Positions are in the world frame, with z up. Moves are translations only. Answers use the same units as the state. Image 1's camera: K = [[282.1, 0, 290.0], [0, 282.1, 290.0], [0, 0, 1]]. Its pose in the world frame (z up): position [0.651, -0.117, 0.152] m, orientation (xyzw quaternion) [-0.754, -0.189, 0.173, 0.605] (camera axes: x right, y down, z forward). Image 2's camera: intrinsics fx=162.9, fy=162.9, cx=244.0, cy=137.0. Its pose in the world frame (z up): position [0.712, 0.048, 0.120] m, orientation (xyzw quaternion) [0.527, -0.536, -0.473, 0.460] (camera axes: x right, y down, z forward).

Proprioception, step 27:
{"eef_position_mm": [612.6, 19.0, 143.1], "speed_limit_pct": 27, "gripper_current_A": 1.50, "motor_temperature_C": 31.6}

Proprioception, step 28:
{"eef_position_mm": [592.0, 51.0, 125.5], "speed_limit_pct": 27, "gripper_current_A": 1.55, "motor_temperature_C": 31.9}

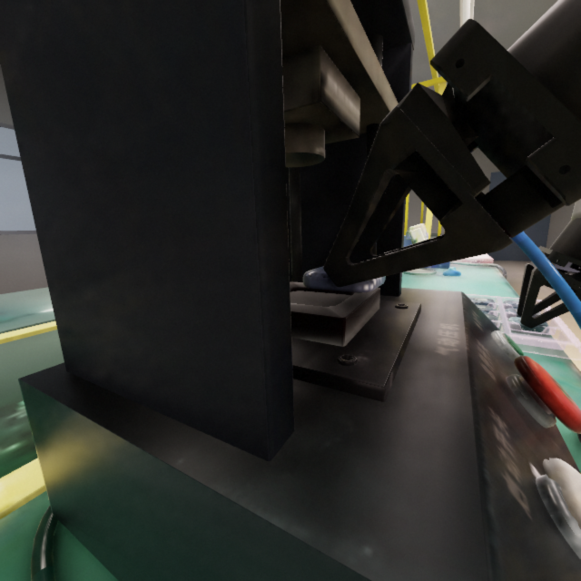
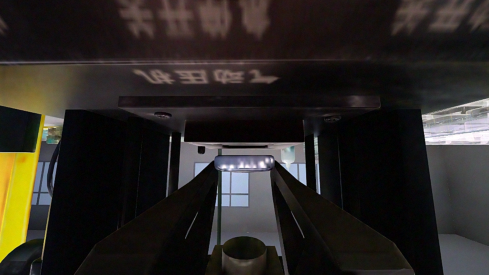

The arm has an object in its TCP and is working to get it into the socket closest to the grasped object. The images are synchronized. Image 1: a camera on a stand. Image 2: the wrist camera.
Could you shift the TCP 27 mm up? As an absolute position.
[592.0, 51.0, 152.5]

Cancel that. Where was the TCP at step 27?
[612.6, 19.0, 143.1]
